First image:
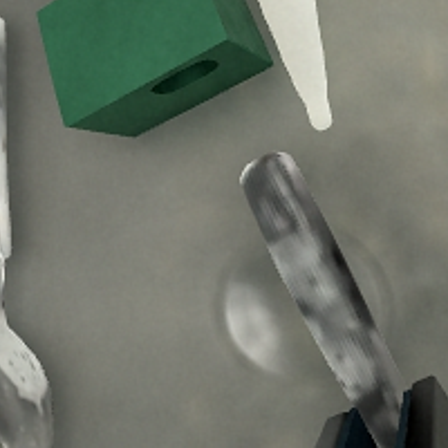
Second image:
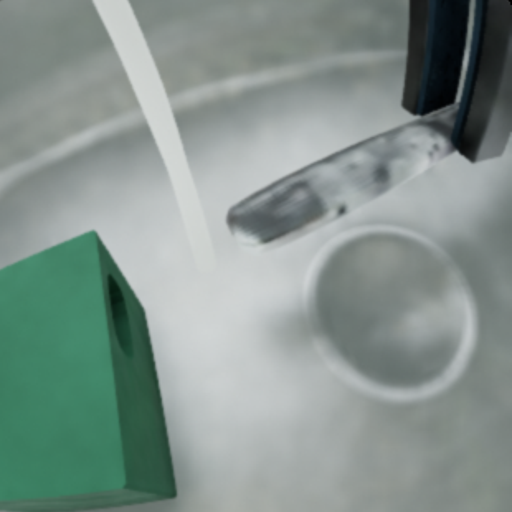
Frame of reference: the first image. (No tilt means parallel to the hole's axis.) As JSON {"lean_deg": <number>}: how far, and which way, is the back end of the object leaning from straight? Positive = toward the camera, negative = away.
{"lean_deg": 7}
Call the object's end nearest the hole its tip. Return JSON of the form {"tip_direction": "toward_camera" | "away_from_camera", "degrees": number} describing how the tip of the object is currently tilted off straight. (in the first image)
{"tip_direction": "away_from_camera", "degrees": 7}
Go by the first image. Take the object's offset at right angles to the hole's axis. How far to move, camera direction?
4 mm away from the camera.
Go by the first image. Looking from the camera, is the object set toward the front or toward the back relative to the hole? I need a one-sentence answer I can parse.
It is set toward the front.
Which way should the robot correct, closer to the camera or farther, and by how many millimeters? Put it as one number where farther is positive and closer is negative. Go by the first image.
+4 mm
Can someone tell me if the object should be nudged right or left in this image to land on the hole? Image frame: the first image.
It should be nudged left.
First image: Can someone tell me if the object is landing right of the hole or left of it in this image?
It's landing right of it.
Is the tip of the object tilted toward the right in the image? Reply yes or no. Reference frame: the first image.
no
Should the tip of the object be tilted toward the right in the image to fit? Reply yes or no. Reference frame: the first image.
yes
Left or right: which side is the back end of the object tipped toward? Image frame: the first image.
Right
